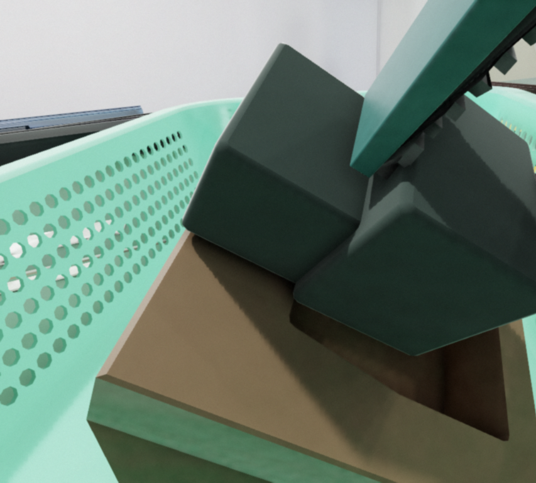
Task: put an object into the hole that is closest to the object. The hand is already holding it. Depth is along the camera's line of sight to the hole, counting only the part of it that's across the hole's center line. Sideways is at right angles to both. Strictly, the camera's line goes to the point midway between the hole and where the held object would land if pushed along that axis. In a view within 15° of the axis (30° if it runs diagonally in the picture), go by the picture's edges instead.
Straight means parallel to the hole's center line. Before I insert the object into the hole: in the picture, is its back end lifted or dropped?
Dropped
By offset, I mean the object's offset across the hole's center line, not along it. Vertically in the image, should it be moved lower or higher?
Lower
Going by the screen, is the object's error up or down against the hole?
The error is up on the screen.
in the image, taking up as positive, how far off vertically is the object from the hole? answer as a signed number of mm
+29.4 mm
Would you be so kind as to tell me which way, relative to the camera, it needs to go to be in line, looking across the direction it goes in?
Away from the camera
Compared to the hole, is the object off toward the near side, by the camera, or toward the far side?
Toward the near side, 9.7 mm.
